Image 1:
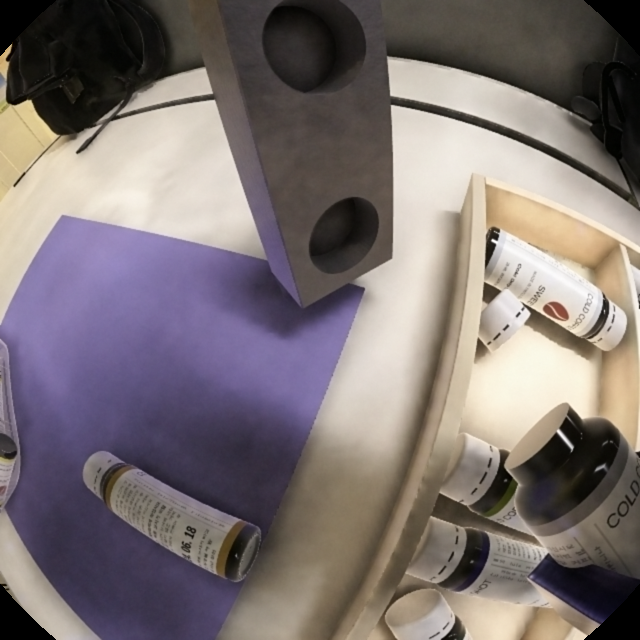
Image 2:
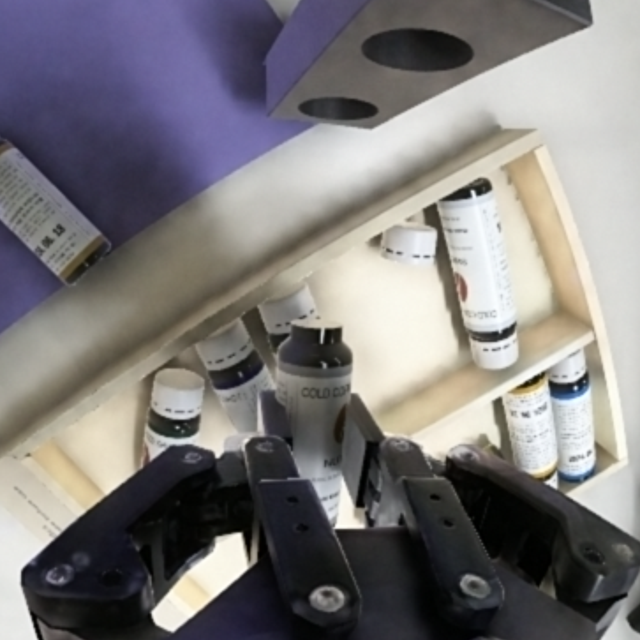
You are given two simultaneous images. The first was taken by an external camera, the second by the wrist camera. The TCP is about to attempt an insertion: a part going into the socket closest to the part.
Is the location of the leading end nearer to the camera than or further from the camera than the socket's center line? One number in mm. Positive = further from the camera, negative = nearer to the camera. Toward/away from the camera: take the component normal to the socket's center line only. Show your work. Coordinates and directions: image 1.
Image 1: leading end at (536, 435), socket at (346, 237)
Image 2: leading end at (316, 323), socket at (338, 109)
Let g be the gap along the axis, d the offset away from image 1's camera, and s the offset downward in image 1
s ≈ 4.4 mm
In image 1 it looks 46.0 mm out along the axis: 0.73 g + 0.69 d - 0.03 s = 46.0
In image 2 it looks 63.6 mm out along the axis: 0.96 g + 0.28 d + 0.08 s = 63.6
Solving: g = 67.1 mm, d = -4.1 mm
Answer: -4.1

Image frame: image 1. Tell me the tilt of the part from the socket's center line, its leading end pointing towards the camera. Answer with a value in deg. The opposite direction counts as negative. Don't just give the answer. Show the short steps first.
Leading end at (536, 435)
10 mm back along its center line: (567, 471)
If it were straight, that would be at (568, 471)
The difference has a component of 1.2 px further from the camera
At about 1.71 px/mm, that's 1.2 / 1.71 = 0.7 mm
Its tail end leans asin(0.7 / 10) = 4° that way, so its leading end points nearer to the camera
Answer: +4

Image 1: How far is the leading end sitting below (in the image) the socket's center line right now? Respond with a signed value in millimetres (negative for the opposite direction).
+4.4
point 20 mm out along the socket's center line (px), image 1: (394, 273)
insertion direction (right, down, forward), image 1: [-0.53, -0.61, 0.59]
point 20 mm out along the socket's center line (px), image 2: (338, 170)
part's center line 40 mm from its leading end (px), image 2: (309, 444)
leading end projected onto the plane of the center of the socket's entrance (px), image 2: (320, 106)
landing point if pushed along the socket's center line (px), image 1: (328, 243)

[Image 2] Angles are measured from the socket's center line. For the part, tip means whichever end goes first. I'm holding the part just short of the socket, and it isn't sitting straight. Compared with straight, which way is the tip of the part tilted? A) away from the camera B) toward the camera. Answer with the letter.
B
